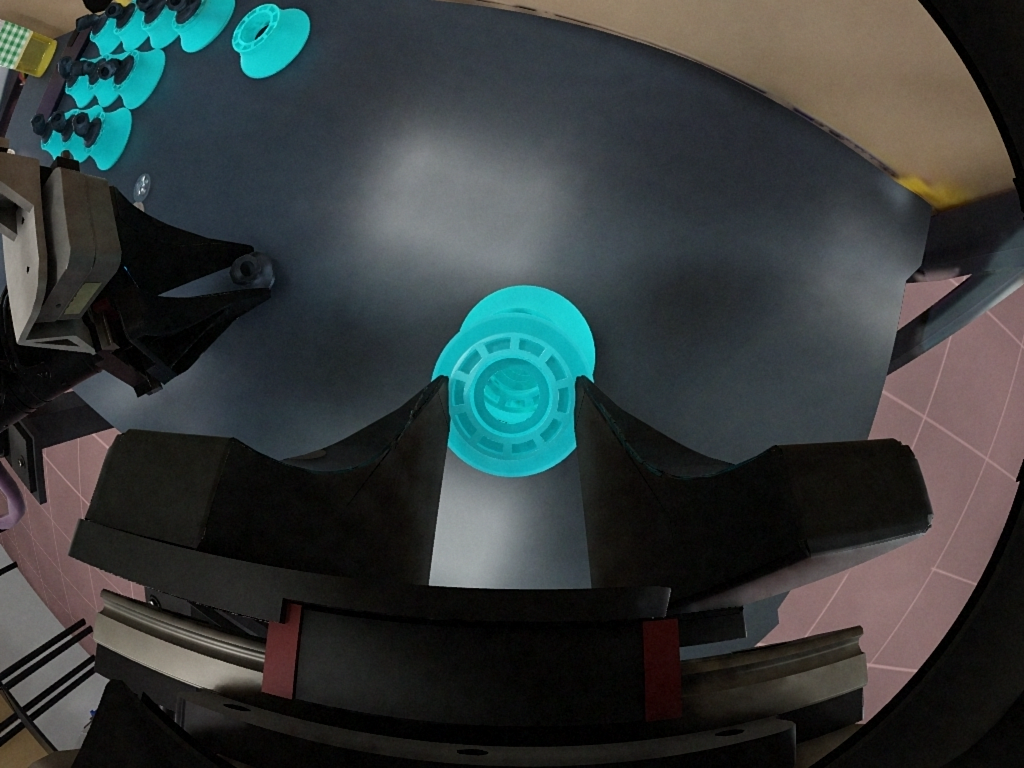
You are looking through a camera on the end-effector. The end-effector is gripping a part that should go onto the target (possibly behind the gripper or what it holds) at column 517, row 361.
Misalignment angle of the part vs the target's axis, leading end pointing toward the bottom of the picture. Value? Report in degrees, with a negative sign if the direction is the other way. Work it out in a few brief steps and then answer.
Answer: Leading end at (512, 394)
20 mm back along its center line: (511, 396)
If it were straight, that would be at (504, 404)
The difference has a component of 8.4 px toward the top of the picture
At about 2.92 px/mm, that's 8.4 / 2.92 = 2.9 mm
Its tail end leans asin(2.9 / 20) = 8° that way, so its leading end points toward the bottom of the picture
Answer: 8
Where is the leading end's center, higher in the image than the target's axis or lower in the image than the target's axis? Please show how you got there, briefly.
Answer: Leading end at (512, 394), target at (517, 361)
Gap along the axis ≈ 7.2 mm
Pushed straight on, it lands at (514, 392)
Its miss has a component of 30.6 px toward the bottom of the picture
Scale that way ≈ 2.52 px/mm
Offset = 30.6 / 2.52 = 12.1 mm
Answer: lower
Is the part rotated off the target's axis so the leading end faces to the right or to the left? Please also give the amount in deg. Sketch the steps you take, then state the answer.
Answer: Leading end at (512, 394)
20 mm back along its center line: (511, 396)
If it were straight, that would be at (504, 404)
The difference has a component of 6.8 px to the right
At about 2.94 px/mm, that's 6.8 / 2.94 = 2.3 mm
Its tail end leans asin(2.3 / 20) = 7° that way, so its leading end points to the left
Answer: 7 deg left
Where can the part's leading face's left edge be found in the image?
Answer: (430, 393)
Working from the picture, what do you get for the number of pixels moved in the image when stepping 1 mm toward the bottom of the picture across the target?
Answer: 2.5
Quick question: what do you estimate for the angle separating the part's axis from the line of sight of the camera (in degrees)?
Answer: 2
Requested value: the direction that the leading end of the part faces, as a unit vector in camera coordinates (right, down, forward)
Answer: [0.02, 0.00, 1.00]
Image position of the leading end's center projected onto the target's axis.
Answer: (515, 363)
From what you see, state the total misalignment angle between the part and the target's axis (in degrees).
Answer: 11
